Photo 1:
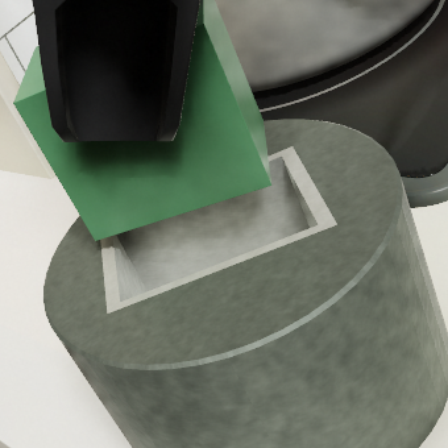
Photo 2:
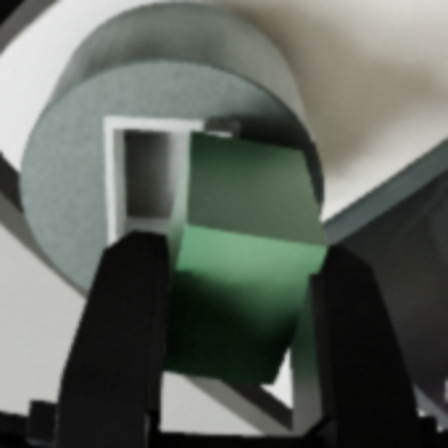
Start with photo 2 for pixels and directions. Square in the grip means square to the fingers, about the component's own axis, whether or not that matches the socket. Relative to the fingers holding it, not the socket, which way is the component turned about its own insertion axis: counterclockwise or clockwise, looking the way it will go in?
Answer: Clockwise

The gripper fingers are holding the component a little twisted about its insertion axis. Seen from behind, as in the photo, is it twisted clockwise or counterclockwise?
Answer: Clockwise

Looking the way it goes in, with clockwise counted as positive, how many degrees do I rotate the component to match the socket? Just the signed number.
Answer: -10

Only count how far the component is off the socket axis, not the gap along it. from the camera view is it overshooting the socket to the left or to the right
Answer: to the right

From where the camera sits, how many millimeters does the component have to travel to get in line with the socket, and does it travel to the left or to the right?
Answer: 14 mm, to the left

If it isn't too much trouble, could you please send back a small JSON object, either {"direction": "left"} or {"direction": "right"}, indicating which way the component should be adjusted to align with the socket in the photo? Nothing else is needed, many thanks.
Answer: {"direction": "left"}

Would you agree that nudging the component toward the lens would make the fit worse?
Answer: Yes

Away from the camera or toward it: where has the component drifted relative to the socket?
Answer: Toward it

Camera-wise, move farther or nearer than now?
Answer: Farther
